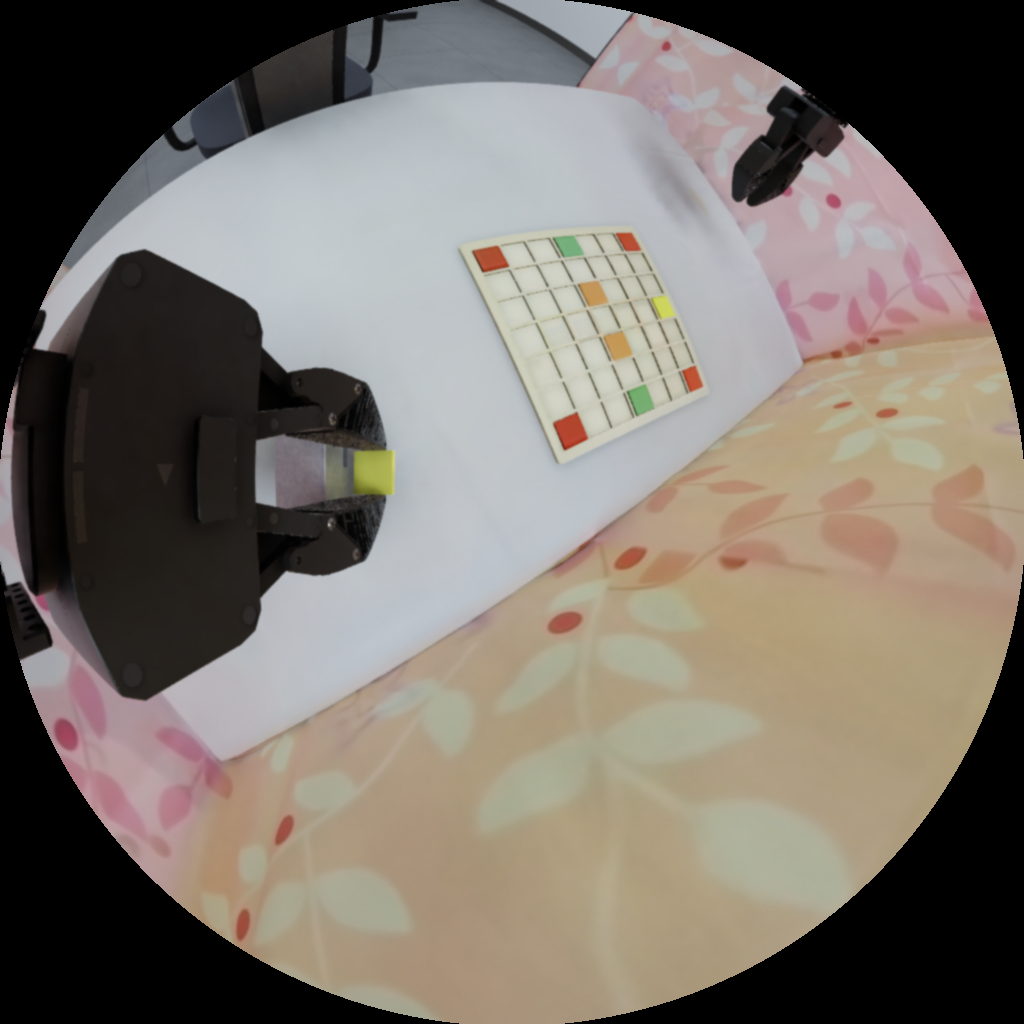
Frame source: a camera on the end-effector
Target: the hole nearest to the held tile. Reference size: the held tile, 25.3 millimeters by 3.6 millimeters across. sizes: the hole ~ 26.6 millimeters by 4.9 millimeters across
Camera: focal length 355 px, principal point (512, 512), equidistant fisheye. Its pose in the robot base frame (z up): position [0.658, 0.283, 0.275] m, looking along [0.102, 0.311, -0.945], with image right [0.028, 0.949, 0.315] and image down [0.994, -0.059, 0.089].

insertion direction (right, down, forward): [-1.00, -0.01, 0.06]
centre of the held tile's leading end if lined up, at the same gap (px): (351, 444)
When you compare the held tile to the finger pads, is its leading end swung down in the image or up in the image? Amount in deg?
0°
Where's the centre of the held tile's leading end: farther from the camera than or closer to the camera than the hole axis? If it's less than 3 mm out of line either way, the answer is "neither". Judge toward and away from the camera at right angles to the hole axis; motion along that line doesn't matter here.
farther
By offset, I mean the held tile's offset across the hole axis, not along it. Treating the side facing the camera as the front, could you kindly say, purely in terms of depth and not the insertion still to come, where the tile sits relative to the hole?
Behind it
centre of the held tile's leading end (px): (355, 472)
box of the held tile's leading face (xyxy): [353, 451, 357, 494]
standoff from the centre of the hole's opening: 4.0 mm
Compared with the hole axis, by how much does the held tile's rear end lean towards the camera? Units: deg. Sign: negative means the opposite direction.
1
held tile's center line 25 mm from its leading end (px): (392, 472)
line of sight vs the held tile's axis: 60°
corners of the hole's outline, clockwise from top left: (344, 421), (348, 422), (347, 467), (343, 467)
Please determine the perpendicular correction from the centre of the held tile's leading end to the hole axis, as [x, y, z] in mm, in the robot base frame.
[-16.6, -1.5, 5.1]
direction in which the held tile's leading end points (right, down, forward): [-1.00, -0.03, 0.08]
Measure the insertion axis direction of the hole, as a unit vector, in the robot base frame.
[-0.03, -0.93, -0.37]
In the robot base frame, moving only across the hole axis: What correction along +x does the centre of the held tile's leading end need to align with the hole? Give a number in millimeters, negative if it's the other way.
-16.6
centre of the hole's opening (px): (345, 444)
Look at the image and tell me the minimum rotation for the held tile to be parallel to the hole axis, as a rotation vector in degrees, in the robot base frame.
[-1, 0, 1]
